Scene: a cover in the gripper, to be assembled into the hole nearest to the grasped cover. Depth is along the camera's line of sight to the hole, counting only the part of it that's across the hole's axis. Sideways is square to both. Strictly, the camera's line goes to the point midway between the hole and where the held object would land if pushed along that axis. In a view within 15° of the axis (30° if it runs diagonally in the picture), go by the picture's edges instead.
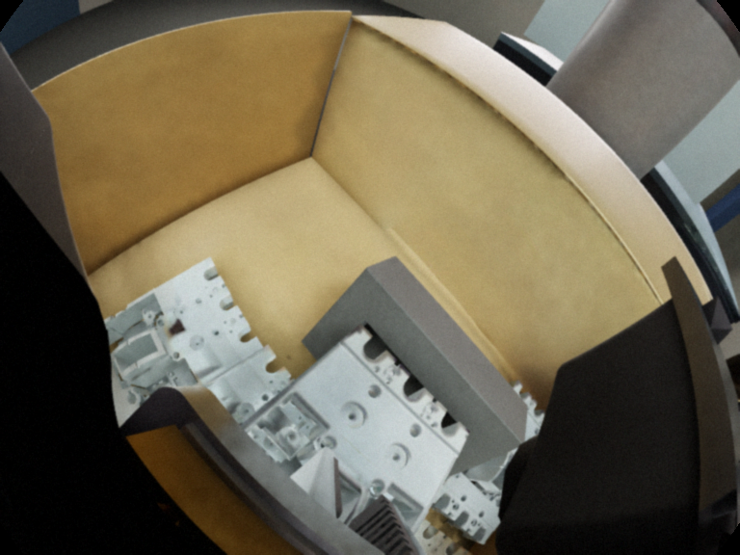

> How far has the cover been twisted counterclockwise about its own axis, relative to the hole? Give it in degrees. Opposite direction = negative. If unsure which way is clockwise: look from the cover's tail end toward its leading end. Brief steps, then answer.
Across its leading end, its midline runs from (345, 339) to (447, 439)
Matched to the hole, that would run from (346, 338) to (446, 440)
So it's rolled about 1° counterclockwise
Answer: 1
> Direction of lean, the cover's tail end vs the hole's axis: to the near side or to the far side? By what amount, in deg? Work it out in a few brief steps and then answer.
Leading end at (398, 392)
30 mm back along its center line: (365, 434)
If it were straight, that would be at (369, 428)
The difference has a component of 9.2 px to the far side
At about 1.46 px/mm, that's 9.2 / 1.46 = 6.3 mm
Its tail end leans asin(6.3 / 30) = 12° that way, so its leading end points to the near side
Answer: 12° to the far side
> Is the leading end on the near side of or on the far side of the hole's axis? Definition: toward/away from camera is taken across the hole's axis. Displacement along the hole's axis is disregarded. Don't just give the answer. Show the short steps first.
Leading end at (398, 392), hole at (392, 390)
Gap along the axis ≈ 14.4 mm
Pushed straight in, it lands at (408, 378)
Its miss has a component of 19.3 px to the near side
Scale that way ≈ 1.4 px/mm
Offset = 19.3 / 1.4 = 13.8 mm
Answer: Near side
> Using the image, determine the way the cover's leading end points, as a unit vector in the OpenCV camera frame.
[0.54, -0.38, 0.75]
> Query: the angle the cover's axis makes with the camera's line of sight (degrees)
53
